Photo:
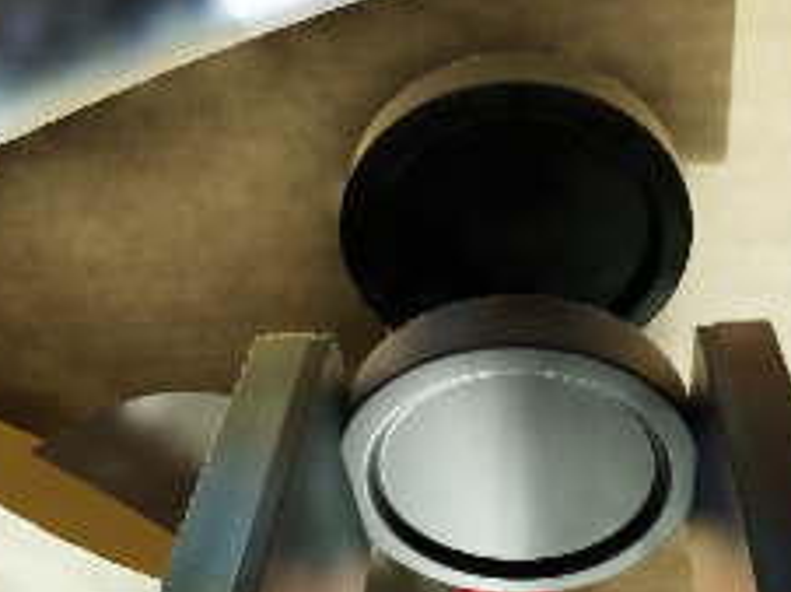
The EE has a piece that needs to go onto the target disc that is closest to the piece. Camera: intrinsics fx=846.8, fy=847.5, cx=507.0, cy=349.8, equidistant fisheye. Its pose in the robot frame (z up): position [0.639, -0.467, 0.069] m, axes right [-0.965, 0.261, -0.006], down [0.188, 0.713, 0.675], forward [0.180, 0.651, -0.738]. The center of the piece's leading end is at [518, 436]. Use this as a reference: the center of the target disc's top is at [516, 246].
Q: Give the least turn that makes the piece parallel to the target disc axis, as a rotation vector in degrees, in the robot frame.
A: [-4, 0, 0]

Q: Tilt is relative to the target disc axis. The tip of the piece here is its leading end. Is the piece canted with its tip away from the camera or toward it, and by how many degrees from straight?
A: Tip away from the camera, 4°

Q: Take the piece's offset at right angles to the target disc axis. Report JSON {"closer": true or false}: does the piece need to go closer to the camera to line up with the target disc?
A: {"closer": true}

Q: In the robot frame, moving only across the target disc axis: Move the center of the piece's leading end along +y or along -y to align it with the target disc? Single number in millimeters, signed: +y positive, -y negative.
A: -13.8

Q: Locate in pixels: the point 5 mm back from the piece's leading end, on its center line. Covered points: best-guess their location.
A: [517, 476]

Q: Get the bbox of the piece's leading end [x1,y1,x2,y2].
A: [346, 292, 690, 544]

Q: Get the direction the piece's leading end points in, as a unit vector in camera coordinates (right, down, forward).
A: [0.02, -0.62, 0.78]

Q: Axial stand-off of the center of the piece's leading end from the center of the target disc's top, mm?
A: 9.8 mm

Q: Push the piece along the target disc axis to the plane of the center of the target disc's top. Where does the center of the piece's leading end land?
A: [518, 362]

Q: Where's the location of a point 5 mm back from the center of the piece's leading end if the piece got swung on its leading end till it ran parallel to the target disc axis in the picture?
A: [518, 478]

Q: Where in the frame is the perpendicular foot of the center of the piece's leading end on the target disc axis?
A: [516, 317]
